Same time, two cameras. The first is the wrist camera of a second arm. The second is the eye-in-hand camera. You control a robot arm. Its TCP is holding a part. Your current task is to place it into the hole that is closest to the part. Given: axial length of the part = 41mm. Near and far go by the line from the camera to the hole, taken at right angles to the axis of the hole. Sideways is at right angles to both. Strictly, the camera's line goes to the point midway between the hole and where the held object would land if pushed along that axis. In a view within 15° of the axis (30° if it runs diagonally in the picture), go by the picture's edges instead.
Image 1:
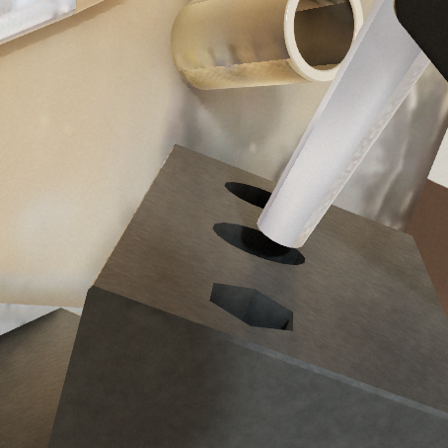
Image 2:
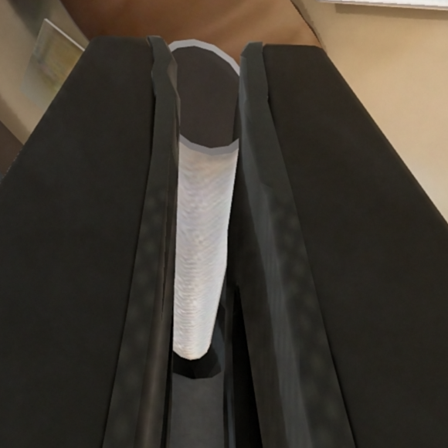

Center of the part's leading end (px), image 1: [279, 233]
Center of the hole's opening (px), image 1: [259, 243]
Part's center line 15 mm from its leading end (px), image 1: [343, 129]
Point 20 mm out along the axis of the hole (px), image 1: [322, 74]
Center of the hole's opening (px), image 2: [184, 325]
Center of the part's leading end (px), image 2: [186, 330]
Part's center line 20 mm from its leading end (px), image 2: [192, 244]
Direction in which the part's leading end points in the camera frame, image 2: [-0.04, 0.42, 0.91]
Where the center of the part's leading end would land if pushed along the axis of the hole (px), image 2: [180, 341]
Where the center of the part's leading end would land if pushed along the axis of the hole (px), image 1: [272, 251]
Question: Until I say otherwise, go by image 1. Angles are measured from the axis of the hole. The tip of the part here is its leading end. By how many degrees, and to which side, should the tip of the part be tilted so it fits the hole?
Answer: 9° to the right
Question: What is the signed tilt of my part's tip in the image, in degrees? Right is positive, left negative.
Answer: -9°
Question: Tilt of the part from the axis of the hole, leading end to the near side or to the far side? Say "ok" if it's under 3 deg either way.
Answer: Far side
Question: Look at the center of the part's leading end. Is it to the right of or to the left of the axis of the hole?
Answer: Right
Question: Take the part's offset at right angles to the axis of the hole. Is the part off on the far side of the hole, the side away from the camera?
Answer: No
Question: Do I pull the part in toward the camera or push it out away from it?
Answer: Push it out away from the camera, 0.9 mm.
